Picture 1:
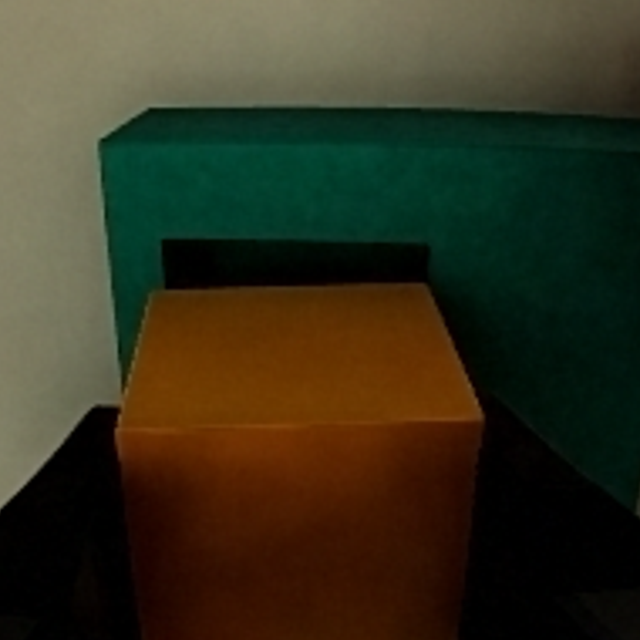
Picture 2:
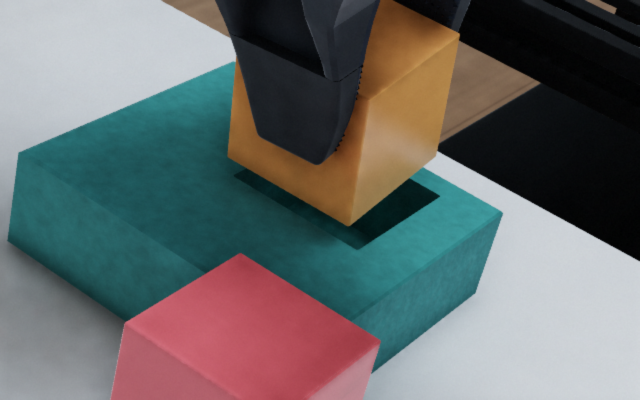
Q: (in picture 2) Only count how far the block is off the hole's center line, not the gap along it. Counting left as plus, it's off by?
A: 3 mm

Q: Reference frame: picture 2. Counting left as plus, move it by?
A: -3 mm

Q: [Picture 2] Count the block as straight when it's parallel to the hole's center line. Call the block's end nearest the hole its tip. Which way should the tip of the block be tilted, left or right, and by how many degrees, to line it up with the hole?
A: Left, 5 degrees

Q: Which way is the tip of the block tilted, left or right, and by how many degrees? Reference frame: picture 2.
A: Right, 5 degrees

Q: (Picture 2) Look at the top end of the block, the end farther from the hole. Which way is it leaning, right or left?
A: Left

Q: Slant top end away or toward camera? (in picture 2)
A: away

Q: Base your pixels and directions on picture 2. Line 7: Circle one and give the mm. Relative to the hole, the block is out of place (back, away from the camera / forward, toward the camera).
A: Back, away from the camera, 2 mm
